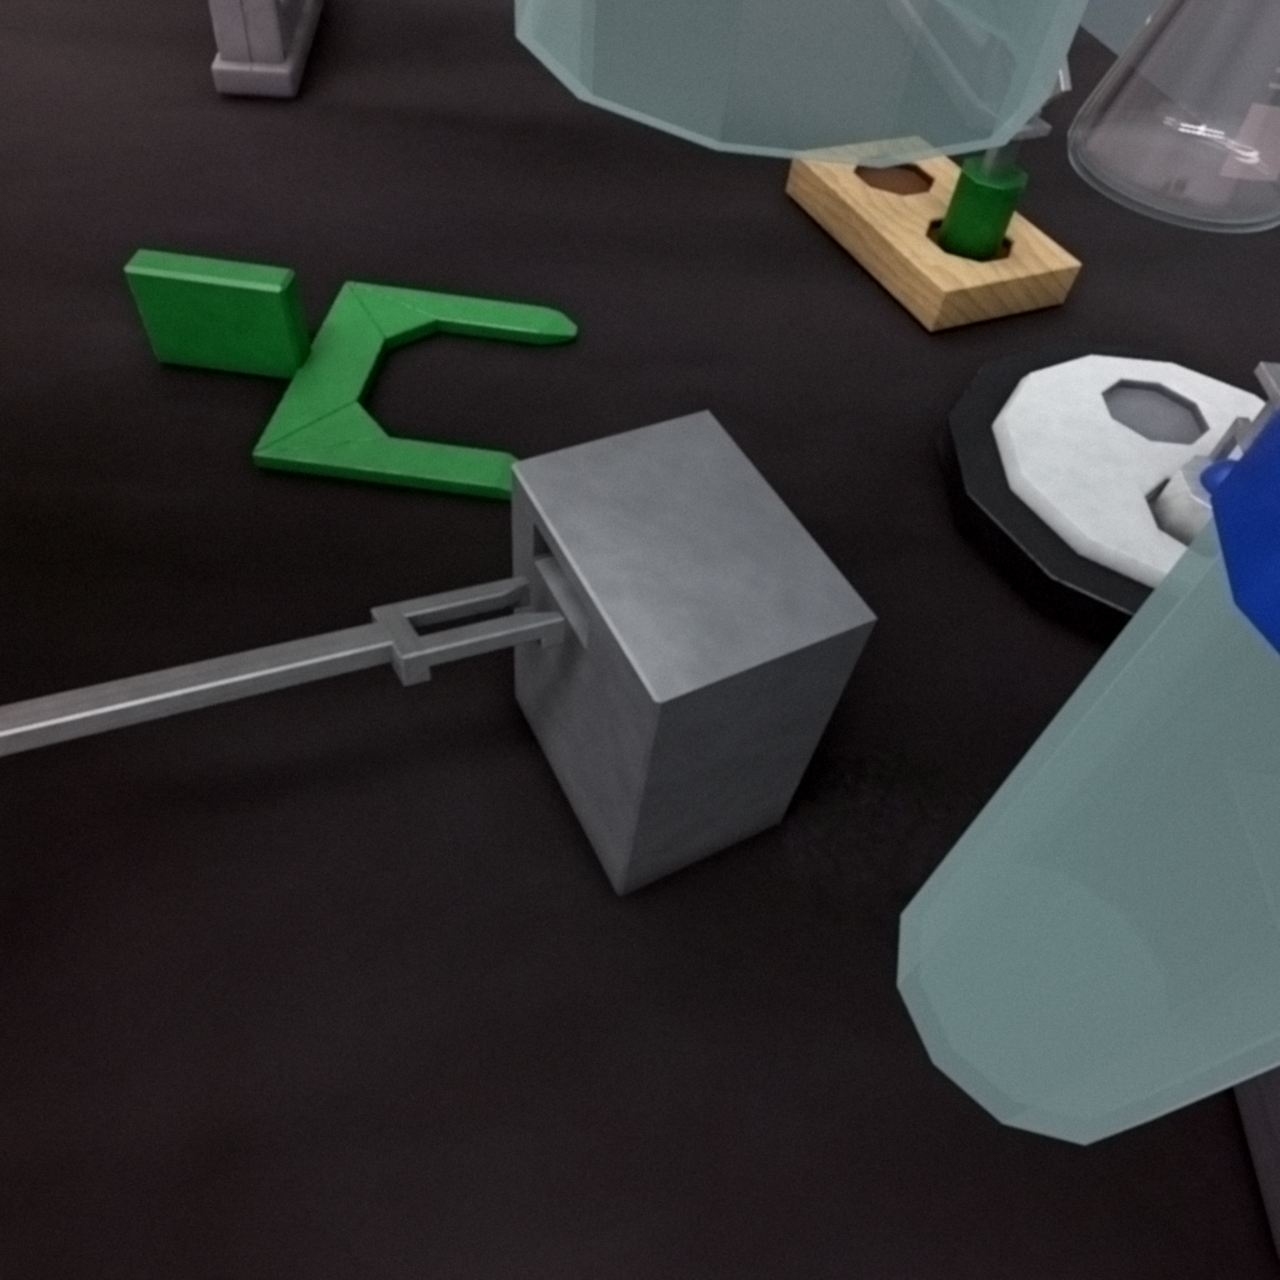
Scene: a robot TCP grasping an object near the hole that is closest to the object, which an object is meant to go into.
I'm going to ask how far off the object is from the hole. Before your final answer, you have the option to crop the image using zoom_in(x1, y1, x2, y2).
zoom_in(190, 410, 730, 950)
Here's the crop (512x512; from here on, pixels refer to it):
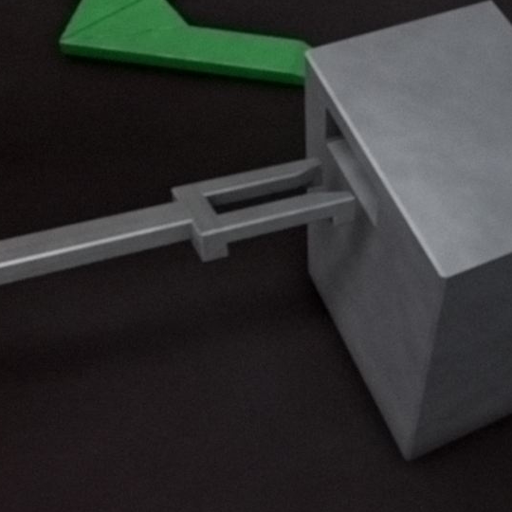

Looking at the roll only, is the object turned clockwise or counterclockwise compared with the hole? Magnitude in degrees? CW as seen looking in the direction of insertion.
counterclockwise, 22 degrees

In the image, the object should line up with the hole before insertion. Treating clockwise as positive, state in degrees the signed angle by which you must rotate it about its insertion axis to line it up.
+22°

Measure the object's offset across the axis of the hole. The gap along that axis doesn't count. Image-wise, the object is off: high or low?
Low

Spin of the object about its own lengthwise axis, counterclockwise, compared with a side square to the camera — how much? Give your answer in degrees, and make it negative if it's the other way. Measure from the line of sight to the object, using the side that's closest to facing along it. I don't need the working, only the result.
-31

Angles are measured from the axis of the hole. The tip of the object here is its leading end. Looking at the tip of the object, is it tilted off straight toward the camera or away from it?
Away

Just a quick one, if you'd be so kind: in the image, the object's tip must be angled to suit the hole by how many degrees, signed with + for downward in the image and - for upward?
-5°

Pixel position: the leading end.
(336, 188)

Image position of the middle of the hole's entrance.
(350, 165)

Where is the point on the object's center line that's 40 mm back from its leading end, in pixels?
(45, 256)

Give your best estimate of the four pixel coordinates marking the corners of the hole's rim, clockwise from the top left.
(325, 105), (378, 192), (375, 228), (325, 142)

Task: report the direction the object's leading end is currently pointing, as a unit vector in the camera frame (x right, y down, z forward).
[0.88, -0.23, 0.42]

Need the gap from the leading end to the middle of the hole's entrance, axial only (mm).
3.2 mm

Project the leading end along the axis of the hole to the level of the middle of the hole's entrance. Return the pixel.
(356, 181)

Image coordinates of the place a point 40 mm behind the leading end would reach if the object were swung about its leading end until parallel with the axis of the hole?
(54, 282)

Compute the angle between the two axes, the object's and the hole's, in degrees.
7 degrees
